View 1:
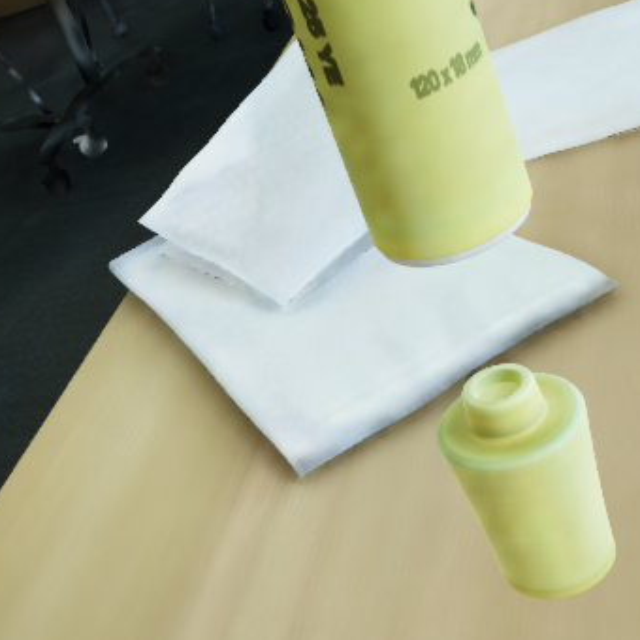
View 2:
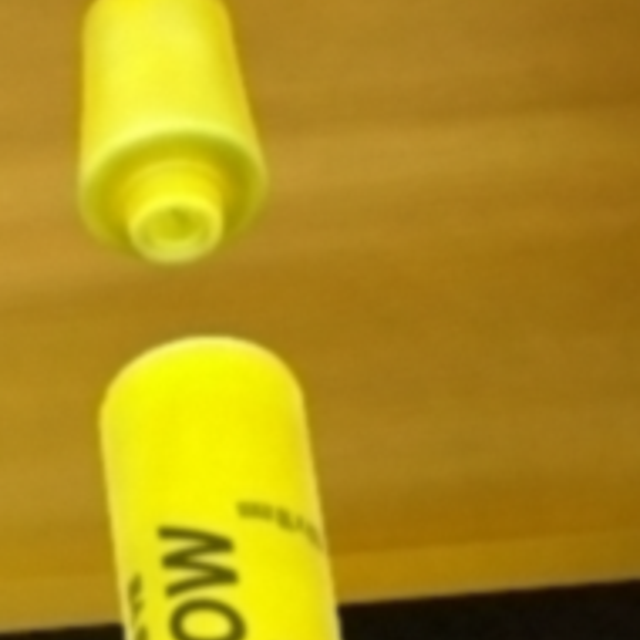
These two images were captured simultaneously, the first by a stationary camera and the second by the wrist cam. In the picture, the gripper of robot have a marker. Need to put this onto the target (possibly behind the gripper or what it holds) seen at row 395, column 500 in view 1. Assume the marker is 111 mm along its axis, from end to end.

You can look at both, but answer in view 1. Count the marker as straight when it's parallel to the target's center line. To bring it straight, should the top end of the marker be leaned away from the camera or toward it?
Lean it 2 degrees away from the camera.

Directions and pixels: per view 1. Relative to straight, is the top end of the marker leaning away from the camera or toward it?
It leans 2 degrees toward the camera.

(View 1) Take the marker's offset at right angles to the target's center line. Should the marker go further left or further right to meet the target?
left

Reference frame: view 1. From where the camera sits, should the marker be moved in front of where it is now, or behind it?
behind

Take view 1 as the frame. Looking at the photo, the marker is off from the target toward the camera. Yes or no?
Yes
